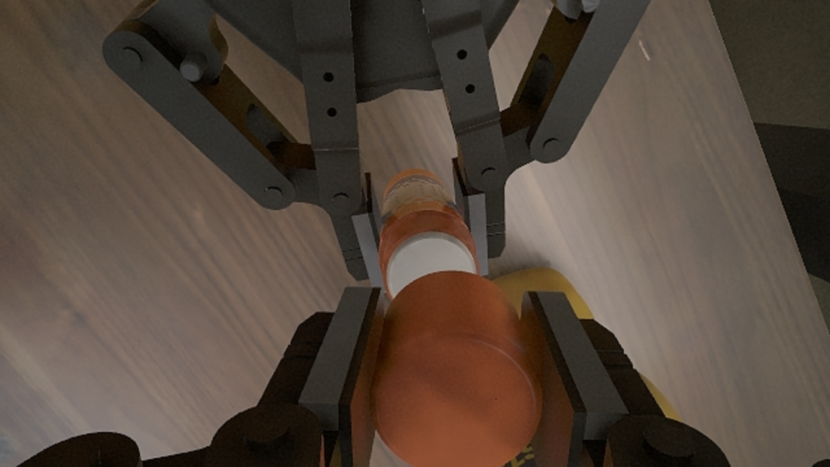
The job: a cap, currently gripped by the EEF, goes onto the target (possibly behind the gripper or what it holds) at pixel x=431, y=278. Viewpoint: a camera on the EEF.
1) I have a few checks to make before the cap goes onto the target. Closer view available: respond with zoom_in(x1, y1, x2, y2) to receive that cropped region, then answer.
zoom_in(250, 167, 550, 467)
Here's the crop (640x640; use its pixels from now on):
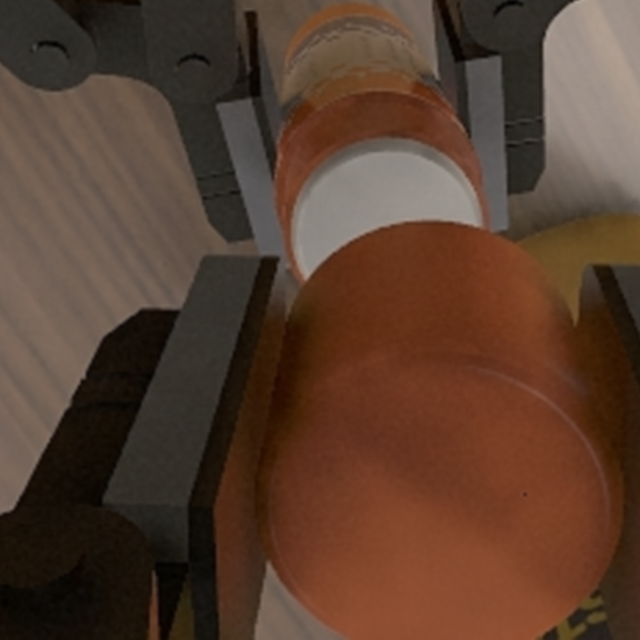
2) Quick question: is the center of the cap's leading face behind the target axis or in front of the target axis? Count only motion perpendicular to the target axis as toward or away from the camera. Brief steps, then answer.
Leading end at (429, 356), target at (387, 236)
Gap along the axis ≈ 28.8 mm
Pushed straight on, it lands at (405, 247)
Its miss has a component of 14.4 px away from the viewer
Scale that way ≈ 8.01 px/mm
Offset = 14.4 / 8.01 = 1.8 mm
So: Behind
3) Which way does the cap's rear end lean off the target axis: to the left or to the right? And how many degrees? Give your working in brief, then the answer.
Leading end at (429, 356)
20 mm back along its center line: (436, 480)
If it were straight, that would be at (455, 473)
The difference has a component of 19.3 px to the left
At about 13.14 px/mm, that's 19.3 / 13.14 = 1.5 mm
Its rear end leans asin(1.5 / 20) = 4° that way, so its leading end points to the right
So: Left, 4°
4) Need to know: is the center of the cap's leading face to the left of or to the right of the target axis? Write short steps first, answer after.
Leading end at (429, 356), target at (387, 236)
Gap along the axis ≈ 28.8 mm
Pushed straight on, it lands at (405, 247)
Its miss has a component of 15.2 px to the right
Scale that way ≈ 8.52 px/mm
Offset = 15.2 / 8.52 = 1.8 mm
So: Right
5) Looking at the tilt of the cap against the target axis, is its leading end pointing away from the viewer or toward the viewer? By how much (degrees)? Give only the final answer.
Toward, 1°
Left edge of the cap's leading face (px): (285, 379)
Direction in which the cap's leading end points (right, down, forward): [0.04, -0.29, 0.96]
